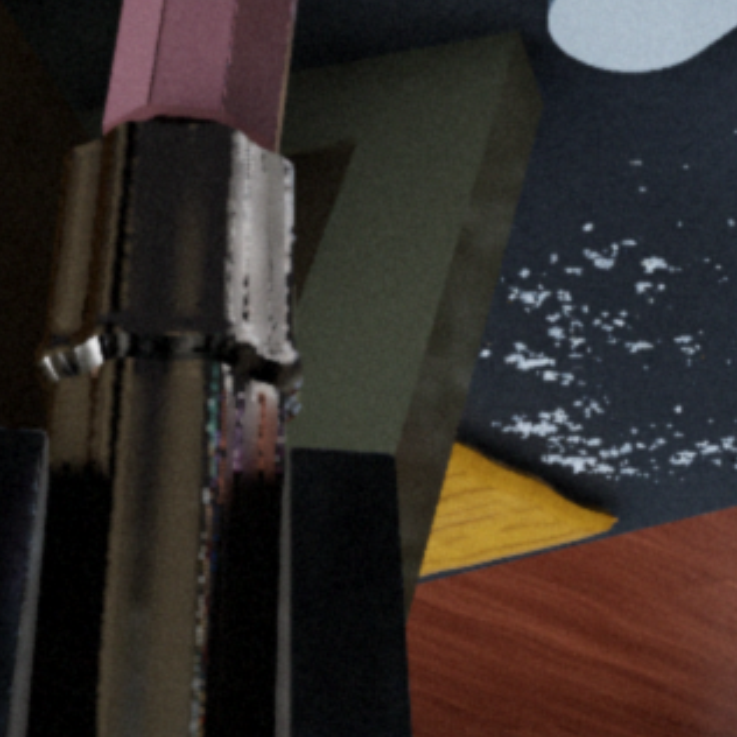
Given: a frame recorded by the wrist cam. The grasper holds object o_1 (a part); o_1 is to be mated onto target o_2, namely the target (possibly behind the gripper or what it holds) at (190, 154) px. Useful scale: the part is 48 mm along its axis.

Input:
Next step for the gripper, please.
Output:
Swing the part's tail end 5° left, pivoting on its leading end. Move the part 3.8 mm to the far side. Then push it straight on.
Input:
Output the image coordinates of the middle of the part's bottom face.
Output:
(179, 183)
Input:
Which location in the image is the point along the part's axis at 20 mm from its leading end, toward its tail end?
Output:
(167, 445)
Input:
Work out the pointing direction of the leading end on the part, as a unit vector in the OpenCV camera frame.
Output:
[0.01, -0.93, 0.37]
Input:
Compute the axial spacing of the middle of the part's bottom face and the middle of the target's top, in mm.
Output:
4.8
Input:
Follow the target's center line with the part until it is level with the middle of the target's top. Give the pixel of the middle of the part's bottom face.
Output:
(187, 125)
